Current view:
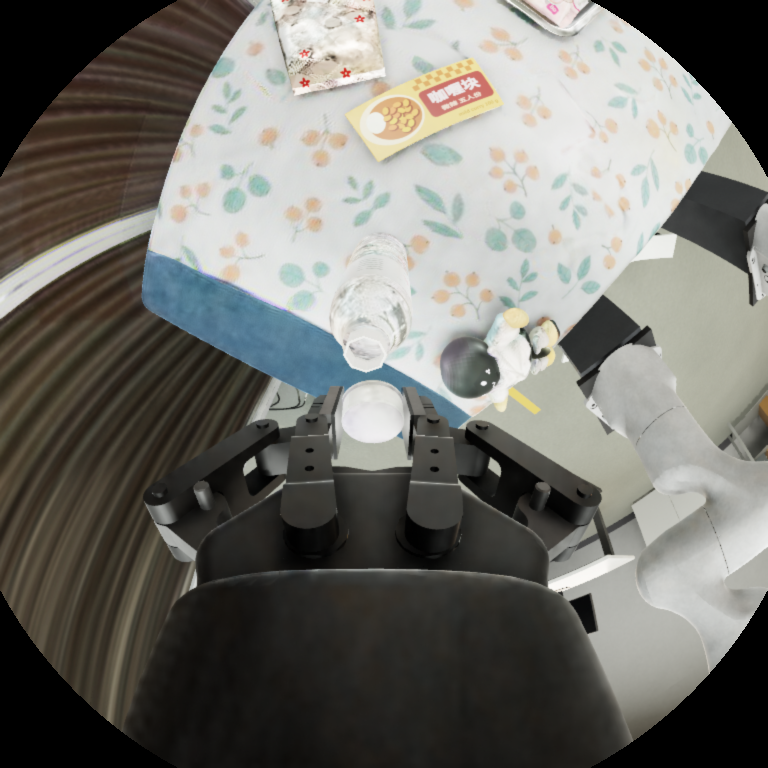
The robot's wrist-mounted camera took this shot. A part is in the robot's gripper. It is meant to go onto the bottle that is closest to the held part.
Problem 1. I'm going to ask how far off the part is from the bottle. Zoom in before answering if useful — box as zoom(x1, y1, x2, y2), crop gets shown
zoom(310, 290, 450, 430)
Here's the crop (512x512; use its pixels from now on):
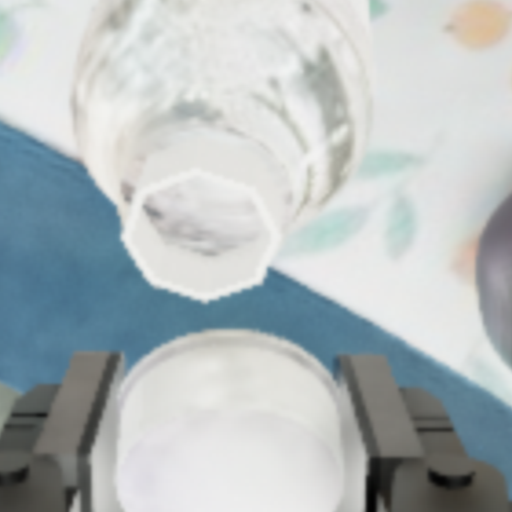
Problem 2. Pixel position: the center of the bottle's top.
(200, 237)
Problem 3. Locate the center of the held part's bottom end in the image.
(229, 416)
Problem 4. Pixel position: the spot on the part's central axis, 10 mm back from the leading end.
(229, 469)
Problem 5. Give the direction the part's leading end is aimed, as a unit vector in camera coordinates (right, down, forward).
[-0.03, -0.64, 0.77]
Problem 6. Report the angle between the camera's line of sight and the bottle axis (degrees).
35
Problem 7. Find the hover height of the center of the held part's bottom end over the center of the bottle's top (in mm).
35
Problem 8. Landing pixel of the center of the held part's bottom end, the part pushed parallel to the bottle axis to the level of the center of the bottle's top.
(243, 267)
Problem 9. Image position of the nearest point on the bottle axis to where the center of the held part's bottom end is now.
(179, 385)
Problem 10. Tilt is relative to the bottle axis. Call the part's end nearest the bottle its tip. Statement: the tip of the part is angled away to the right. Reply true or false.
false
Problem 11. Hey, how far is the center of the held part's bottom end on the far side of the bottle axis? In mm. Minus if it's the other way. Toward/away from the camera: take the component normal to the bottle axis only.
5
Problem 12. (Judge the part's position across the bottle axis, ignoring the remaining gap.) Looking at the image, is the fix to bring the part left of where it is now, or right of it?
The fix is to bring it left.
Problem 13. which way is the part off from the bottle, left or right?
right
